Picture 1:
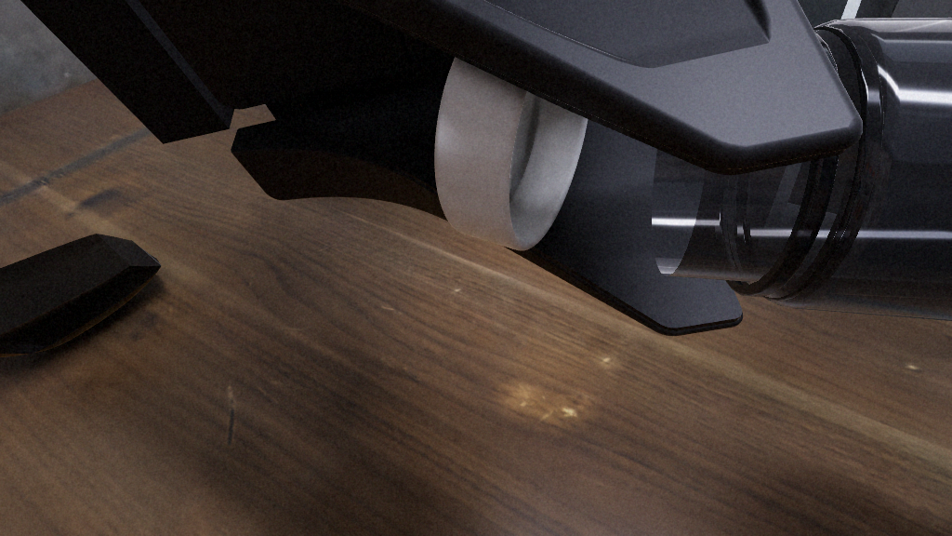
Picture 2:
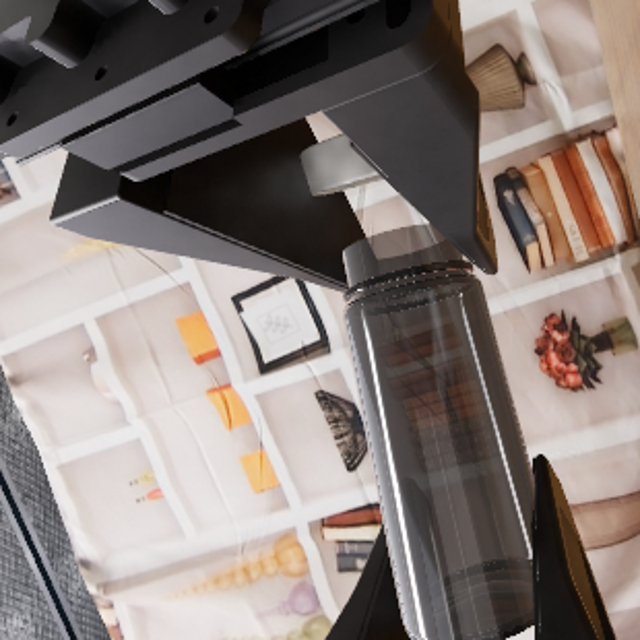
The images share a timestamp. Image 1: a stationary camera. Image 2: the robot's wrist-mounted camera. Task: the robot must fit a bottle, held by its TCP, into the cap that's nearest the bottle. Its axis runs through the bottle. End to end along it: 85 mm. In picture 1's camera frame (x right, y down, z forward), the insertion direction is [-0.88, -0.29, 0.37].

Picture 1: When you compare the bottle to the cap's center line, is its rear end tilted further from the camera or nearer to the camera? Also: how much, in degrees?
15.9° further
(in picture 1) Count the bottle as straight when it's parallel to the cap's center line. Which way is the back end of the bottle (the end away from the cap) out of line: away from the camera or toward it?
Away from the camera
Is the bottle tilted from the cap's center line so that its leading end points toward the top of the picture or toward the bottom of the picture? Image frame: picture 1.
Down
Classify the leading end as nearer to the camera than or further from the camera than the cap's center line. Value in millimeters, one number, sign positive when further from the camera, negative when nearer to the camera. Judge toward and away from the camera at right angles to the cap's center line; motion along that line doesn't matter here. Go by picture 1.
-0.6
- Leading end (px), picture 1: (674,167)
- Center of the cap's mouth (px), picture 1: (555,140)
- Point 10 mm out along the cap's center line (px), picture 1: (620,153)
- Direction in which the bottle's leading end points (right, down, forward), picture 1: [-0.98, -0.07, 0.16]
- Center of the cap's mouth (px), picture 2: (380,177)
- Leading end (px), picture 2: (399,242)
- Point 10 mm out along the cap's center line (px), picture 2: (391,214)
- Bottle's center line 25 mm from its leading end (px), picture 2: (421,337)
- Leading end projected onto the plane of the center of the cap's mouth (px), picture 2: (380,177)
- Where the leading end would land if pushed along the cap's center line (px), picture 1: (553,142)
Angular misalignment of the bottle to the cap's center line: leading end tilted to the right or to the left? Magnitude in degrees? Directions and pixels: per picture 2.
3.4° right
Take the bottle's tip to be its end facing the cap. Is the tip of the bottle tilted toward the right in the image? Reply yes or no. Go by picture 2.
yes
